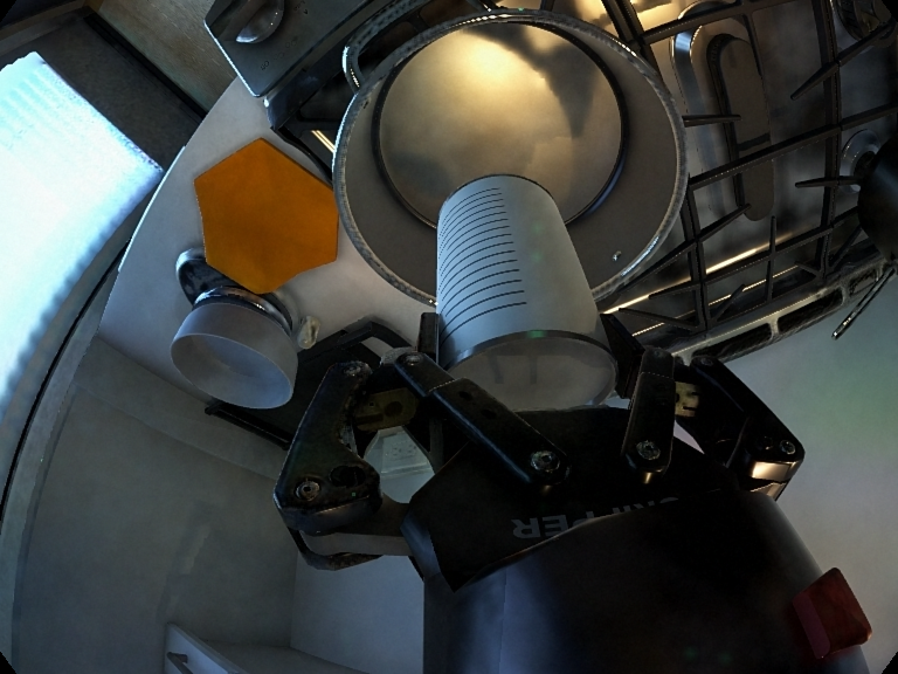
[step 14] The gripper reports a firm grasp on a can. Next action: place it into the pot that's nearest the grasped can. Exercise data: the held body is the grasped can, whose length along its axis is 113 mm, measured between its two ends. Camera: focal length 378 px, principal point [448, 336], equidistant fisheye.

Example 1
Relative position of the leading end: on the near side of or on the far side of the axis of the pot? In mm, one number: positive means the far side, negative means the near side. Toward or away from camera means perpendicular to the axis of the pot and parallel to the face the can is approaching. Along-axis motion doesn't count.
10.9

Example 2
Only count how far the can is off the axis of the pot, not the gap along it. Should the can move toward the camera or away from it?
toward

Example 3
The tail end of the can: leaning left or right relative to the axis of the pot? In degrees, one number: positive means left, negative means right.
-1

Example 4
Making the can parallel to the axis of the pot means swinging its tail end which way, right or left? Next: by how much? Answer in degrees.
Left, 1 degree
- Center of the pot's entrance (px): [520, 200]
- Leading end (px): [499, 227]
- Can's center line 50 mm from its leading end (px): [510, 285]
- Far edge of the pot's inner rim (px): [538, 313]
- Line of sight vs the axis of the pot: 32 degrees
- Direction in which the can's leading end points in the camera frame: [-0.01, -0.78, 0.63]
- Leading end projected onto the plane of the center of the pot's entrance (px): [497, 219]
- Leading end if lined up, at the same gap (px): [522, 207]
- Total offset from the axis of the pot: 18.9 mm
